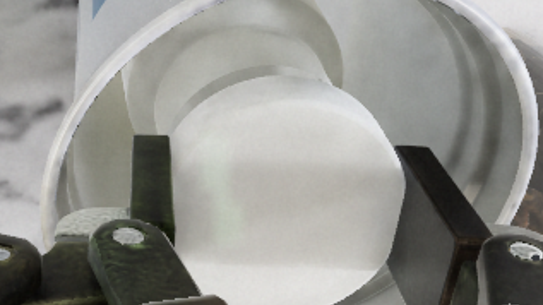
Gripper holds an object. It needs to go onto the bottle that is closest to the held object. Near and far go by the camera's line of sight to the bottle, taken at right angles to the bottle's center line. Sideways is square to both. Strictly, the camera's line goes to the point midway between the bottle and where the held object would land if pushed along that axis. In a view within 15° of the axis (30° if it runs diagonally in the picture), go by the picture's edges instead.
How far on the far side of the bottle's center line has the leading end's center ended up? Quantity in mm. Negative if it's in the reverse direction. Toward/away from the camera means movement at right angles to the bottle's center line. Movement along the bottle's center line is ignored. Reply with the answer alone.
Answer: -2.9
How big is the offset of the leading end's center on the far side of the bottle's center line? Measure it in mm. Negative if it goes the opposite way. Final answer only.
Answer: -2.9
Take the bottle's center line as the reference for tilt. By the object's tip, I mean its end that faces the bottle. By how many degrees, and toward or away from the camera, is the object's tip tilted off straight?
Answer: 12 degrees, away from the camera.
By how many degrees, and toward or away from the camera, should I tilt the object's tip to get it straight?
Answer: 12 degrees, toward the camera.
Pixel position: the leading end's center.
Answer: [272, 186]
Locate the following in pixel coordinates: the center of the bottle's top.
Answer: [255, 147]
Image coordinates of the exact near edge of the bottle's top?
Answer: [227, 72]
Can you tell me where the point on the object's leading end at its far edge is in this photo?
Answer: [306, 278]
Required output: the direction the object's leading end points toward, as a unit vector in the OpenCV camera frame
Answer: [-0.02, -0.47, 0.88]
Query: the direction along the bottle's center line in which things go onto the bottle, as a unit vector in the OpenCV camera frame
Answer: [-0.10, -0.63, 0.77]
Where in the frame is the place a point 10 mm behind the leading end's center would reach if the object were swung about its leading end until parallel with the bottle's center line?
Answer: [284, 218]
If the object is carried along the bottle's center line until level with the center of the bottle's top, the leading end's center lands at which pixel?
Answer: [253, 137]
